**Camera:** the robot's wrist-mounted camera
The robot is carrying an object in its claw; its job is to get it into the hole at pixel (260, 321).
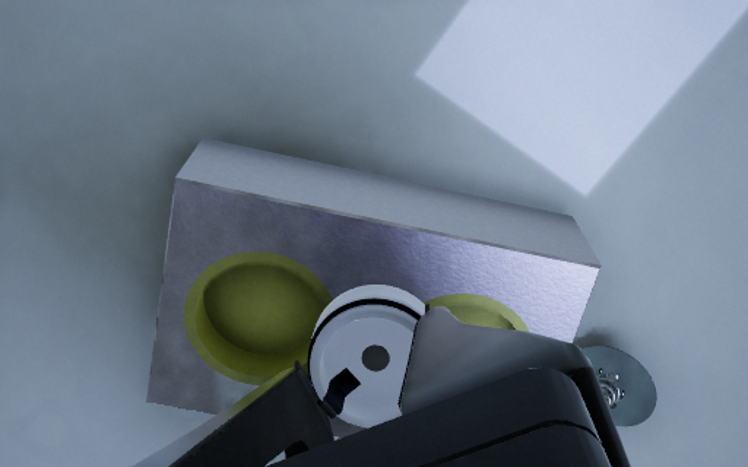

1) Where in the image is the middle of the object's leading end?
[377, 345]

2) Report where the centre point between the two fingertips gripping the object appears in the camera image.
[374, 365]

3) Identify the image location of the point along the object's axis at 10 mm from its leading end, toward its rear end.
[374, 364]

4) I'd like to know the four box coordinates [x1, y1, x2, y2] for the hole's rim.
[195, 262, 325, 376]

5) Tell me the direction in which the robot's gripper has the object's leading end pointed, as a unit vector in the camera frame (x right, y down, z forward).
[0.05, -0.22, 0.97]

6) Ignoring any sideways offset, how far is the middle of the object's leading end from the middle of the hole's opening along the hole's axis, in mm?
5.4 mm

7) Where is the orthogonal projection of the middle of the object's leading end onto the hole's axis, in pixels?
[257, 334]

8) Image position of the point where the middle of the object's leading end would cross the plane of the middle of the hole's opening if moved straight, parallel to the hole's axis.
[377, 332]

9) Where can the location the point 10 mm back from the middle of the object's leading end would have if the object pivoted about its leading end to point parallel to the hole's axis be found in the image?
[377, 372]

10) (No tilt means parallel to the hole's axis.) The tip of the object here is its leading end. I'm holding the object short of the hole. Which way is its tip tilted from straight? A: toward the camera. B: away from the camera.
B

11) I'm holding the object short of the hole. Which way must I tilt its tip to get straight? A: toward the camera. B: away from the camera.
A

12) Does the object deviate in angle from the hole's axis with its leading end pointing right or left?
right

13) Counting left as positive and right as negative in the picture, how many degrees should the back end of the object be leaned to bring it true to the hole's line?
-4.0°
